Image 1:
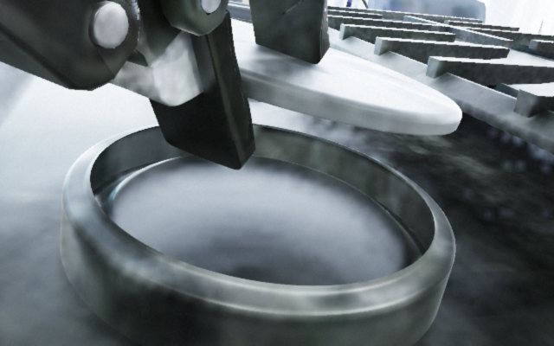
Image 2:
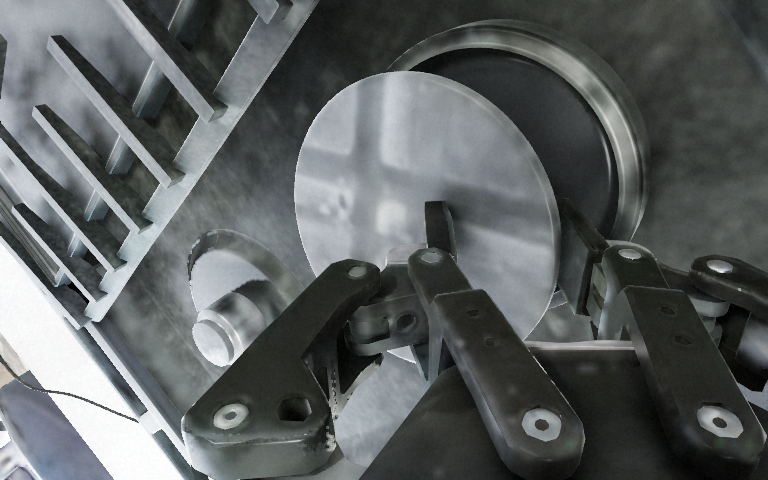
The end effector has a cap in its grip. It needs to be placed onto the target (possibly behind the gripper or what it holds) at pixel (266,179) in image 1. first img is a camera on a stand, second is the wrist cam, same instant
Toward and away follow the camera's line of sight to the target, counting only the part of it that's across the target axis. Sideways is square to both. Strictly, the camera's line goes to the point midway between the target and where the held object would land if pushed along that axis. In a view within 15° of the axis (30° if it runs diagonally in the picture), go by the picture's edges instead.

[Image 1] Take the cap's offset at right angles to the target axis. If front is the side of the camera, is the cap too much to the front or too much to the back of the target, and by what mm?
Too much to the back, 11.4 mm.
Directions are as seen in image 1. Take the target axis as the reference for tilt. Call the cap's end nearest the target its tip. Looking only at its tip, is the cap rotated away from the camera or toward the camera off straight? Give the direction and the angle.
Toward the camera, 2°
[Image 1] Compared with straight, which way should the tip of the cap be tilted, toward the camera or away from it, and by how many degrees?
Away from the camera, 2°
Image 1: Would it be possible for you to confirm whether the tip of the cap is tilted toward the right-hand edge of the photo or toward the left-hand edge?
It is tilted toward the left-hand edge.
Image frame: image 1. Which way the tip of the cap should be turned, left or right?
It should be turned to the right.
